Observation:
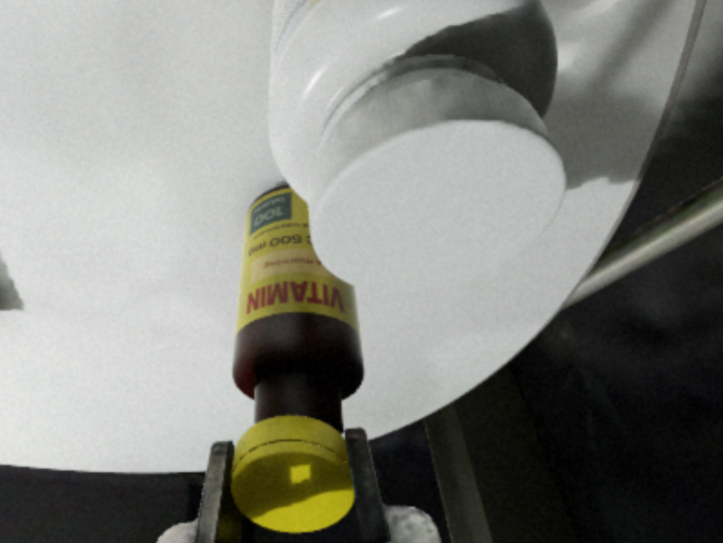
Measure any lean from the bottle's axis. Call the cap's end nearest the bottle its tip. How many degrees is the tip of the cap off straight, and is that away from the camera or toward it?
26.1°, away from the camera
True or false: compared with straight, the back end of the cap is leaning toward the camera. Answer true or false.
true
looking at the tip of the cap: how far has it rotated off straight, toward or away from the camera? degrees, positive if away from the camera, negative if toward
+26.1°
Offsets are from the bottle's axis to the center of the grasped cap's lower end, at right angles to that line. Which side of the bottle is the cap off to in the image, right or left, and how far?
Left, 2 mm
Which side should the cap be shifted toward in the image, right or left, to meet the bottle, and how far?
Right, 2 mm
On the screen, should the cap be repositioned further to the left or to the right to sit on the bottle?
It should be repositioned further to the right.
